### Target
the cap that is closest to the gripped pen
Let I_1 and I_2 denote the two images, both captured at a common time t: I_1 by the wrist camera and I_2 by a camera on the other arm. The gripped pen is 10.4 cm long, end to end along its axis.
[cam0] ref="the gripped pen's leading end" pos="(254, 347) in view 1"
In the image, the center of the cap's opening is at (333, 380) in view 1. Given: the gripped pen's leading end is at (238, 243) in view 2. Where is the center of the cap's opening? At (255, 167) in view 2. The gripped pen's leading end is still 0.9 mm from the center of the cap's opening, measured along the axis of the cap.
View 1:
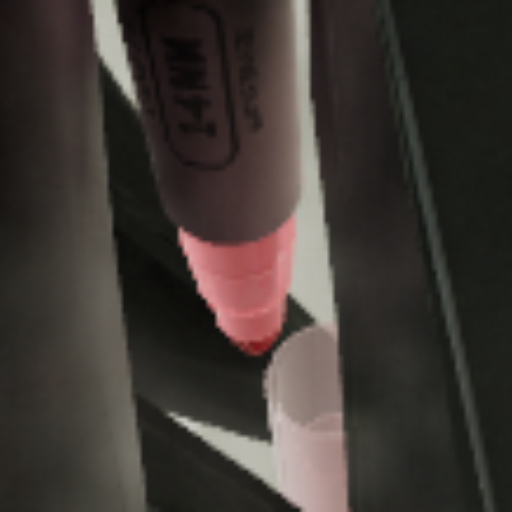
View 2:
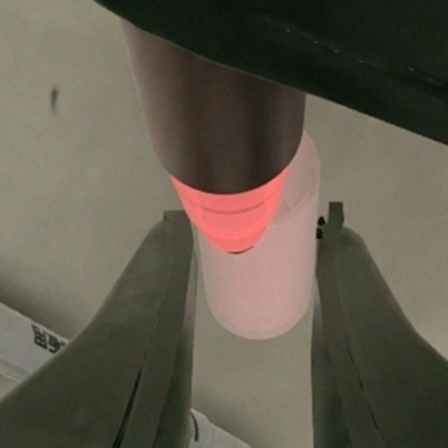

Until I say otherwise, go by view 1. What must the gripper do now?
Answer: Move the gripped pen 7.0 mm to the right and 3.9 mm toward the viewer. Then push it straight in.
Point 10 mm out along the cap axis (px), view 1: (330, 329)
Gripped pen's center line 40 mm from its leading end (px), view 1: (213, 75)
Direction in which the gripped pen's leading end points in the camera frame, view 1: [0.07, 0.72, 0.69]
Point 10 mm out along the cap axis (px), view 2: (253, 124)
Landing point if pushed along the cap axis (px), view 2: (239, 246)
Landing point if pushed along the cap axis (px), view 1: (254, 351)
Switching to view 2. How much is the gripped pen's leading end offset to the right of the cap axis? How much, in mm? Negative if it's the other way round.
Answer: -1.9
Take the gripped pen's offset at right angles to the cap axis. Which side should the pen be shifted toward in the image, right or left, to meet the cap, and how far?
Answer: Right, 1.9 mm
